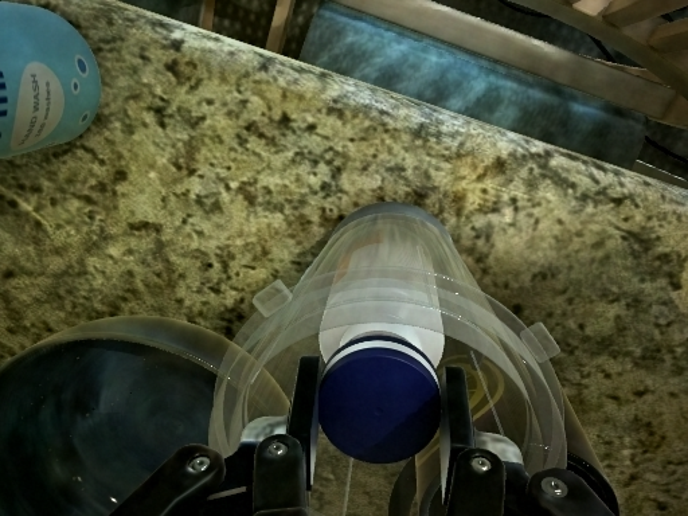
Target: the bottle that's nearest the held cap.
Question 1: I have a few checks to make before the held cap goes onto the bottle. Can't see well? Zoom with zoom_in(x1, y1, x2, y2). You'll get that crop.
zoom_in(270, 270, 500, 500)
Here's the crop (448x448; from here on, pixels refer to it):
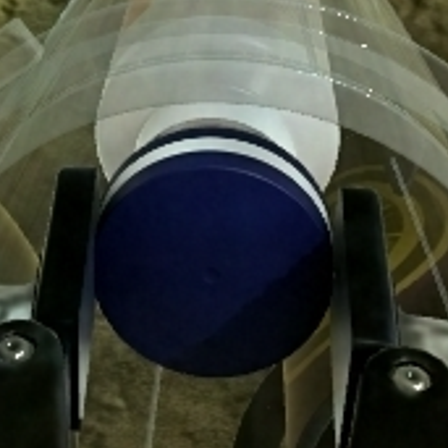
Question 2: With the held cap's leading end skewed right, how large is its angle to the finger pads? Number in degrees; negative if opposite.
1
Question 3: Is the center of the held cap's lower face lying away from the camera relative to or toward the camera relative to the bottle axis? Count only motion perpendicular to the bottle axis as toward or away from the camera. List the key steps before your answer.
Leading end at (213, 232), bottle at (212, 193)
Gap along the axis ≈ 16.1 mm
Pushed straight on, it lands at (215, 183)
Its miss has a component of 10.3 px toward the camera
Scale that way ≈ 4.67 px/mm
Offset = 10.3 / 4.67 = 2.2 mm
So: Toward
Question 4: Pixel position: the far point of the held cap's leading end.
(207, 333)
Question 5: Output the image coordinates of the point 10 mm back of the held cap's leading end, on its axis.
(211, 264)
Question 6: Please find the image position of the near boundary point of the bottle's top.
(217, 117)
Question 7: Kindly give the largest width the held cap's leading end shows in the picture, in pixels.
235 px
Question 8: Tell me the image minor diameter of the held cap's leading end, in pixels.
206 px
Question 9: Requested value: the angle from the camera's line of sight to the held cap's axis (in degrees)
30°
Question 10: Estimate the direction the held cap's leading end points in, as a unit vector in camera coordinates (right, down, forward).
[0.08, -0.29, 0.95]
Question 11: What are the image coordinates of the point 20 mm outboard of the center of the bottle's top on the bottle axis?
(208, 256)
